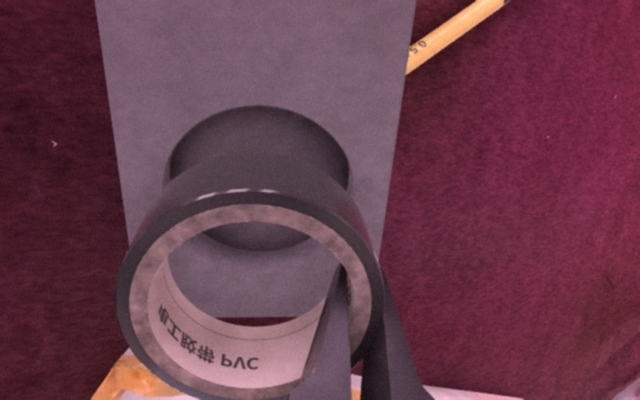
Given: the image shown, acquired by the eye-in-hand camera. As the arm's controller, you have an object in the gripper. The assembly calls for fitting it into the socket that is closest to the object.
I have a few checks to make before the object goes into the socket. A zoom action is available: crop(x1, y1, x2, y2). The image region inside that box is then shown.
crop(0, 10, 390, 400)
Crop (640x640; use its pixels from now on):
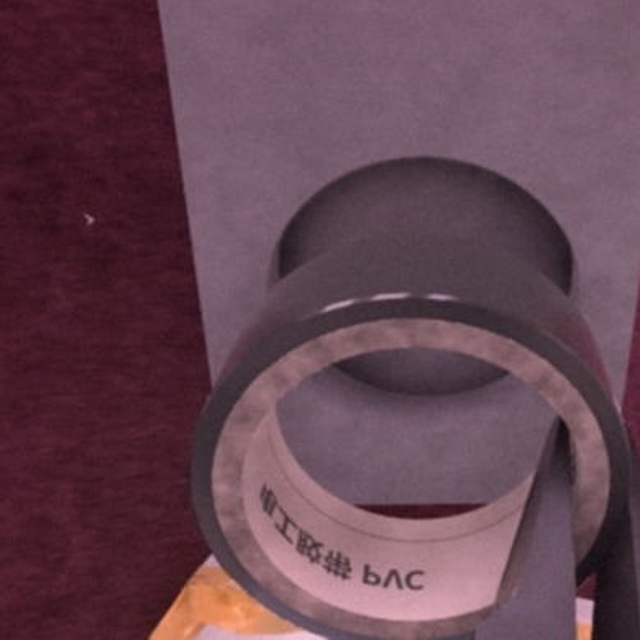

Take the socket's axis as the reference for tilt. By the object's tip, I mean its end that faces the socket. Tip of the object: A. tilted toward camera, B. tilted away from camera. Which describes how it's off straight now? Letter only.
B

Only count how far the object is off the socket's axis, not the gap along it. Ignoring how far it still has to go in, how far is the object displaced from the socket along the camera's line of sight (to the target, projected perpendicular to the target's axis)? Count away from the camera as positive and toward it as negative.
+0.7 mm

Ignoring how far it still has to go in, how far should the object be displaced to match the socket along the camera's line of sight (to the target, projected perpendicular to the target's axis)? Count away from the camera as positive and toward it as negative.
-0.7 mm

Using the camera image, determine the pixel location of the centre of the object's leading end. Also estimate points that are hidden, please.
(420, 406)

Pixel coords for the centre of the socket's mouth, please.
(426, 307)

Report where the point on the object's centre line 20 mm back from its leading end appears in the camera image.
(416, 487)

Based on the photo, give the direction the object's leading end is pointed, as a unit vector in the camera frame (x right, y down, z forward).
[-0.08, -0.43, 0.90]

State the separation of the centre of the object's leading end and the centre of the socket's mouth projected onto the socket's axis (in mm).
30.6 mm

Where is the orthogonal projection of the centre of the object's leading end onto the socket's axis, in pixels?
(423, 402)

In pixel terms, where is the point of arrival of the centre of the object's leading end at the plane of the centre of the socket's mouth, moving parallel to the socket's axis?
(425, 310)
